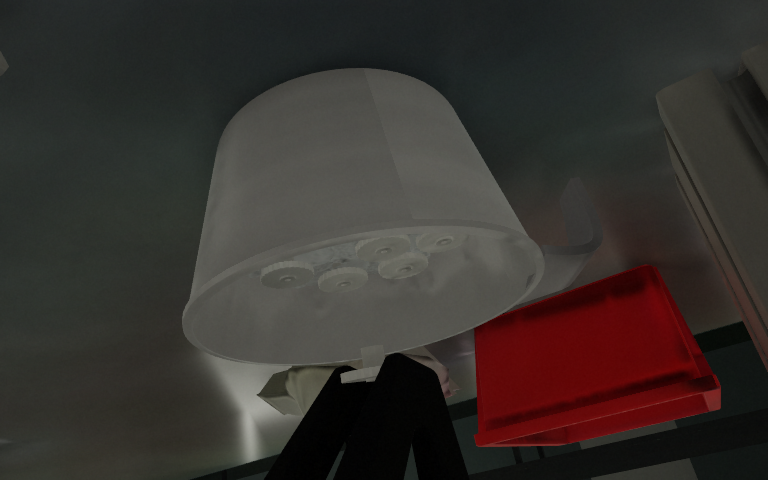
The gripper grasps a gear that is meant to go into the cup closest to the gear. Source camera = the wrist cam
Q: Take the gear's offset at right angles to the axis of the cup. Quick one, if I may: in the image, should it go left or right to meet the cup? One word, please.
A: right
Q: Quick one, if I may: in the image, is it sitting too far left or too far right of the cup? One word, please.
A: left
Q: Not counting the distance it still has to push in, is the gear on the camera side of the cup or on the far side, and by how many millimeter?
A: On the camera side, 14 mm.
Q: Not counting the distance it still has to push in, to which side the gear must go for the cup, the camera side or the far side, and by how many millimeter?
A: To the far side, 14 mm.
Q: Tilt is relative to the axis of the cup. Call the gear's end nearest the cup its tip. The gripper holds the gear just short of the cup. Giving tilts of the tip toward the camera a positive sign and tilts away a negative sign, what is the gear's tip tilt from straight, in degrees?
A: +9°
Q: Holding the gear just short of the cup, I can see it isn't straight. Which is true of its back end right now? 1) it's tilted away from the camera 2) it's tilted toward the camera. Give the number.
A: 1
